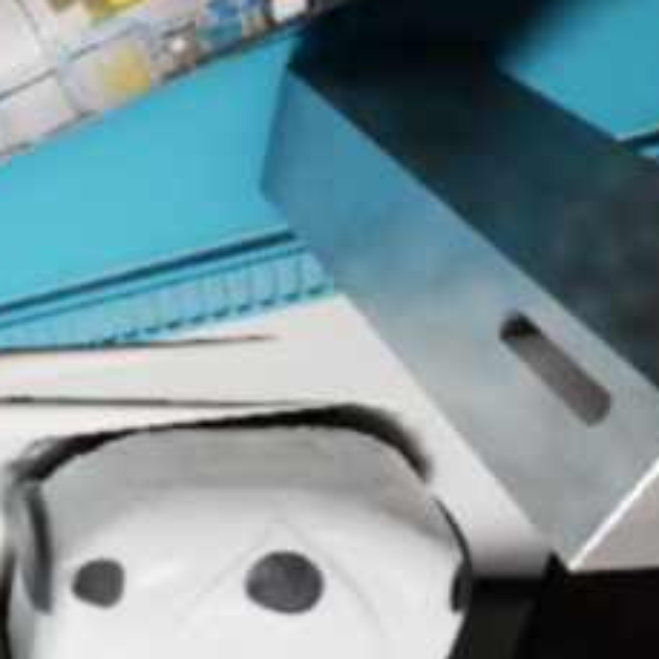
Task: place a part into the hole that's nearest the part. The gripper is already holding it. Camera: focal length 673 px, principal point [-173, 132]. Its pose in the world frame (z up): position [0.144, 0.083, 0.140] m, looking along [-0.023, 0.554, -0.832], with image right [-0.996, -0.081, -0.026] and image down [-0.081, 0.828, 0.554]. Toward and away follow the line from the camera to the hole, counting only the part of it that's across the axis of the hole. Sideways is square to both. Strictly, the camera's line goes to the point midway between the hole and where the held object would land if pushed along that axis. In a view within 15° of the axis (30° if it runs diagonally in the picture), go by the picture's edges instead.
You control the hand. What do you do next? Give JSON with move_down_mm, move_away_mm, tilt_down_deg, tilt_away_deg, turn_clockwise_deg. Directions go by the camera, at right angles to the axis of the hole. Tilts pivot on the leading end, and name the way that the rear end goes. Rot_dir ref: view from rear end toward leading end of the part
{"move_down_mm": 2.4, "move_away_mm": -0.2, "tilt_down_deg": 0, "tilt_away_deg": 2, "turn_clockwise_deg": 9}
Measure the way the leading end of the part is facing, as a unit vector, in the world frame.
[-0.97, -0.24, -0.02]
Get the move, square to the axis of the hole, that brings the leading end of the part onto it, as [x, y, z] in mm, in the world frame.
[-0.3, 1.1, 2.1]
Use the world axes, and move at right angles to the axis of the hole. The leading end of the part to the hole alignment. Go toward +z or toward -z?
+z
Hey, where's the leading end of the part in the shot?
[308, 367]
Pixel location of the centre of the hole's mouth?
[550, 364]
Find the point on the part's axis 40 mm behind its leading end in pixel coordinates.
[35, 392]
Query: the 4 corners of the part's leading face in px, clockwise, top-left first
[281, 334], [339, 401], [338, 405], [281, 338]
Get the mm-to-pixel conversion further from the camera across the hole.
5.8
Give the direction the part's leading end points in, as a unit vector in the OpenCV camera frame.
[0.99, -0.13, -0.09]
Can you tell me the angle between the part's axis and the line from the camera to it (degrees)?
64°
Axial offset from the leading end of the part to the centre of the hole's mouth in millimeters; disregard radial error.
31.3 mm
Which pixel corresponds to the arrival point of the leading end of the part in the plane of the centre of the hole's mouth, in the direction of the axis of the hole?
[541, 347]
